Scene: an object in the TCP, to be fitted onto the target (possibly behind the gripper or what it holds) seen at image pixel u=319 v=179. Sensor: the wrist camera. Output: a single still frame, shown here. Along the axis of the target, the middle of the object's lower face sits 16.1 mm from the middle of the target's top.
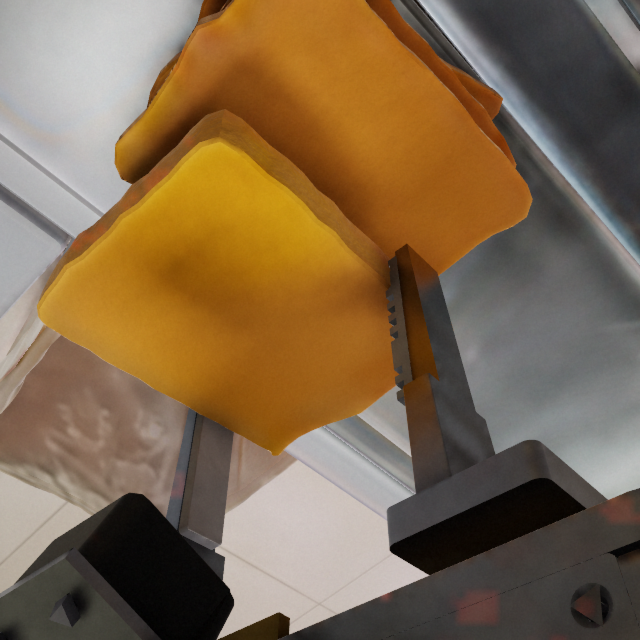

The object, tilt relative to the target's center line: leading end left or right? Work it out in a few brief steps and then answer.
Leading end at (253, 295)
10 mm back along its center line: (251, 322)
If it were straight, that would be at (252, 316)
The difference has a component of 1.5 px left
At about 4.18 px/mm, that's 1.5 / 4.18 = 0.4 mm
Its tail end leans asin(0.4 / 10) = 2° that way, so its leading end points right
So: right
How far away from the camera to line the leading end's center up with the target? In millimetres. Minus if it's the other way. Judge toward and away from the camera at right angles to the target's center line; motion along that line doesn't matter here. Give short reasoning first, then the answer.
Leading end at (253, 295), target at (319, 179)
Gap along the axis ≈ 16.1 mm
Pushed straight on, it lands at (255, 265)
Its miss has a component of 85.5 px away from the camera
Scale that way ≈ 3.51 px/mm
Offset = 85.5 / 3.51 = 24.4 mm
So: -24.4
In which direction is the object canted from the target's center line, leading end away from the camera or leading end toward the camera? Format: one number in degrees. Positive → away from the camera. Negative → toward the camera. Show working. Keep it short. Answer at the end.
Leading end at (253, 295)
10 mm back along its center line: (251, 322)
If it were straight, that would be at (252, 316)
The difference has a component of 6.6 px away from the camera
At about 3.54 px/mm, that's 6.6 / 3.54 = 1.9 mm
Its tail end leans asin(1.9 / 10) = 11° that way, so its leading end points toward the camera
So: -11
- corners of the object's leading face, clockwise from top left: (34, 272), (224, 94), (458, 316), (272, 428)
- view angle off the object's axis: 41 degrees
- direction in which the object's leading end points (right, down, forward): [-0.01, -0.68, 0.73]
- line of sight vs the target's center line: 21 degrees
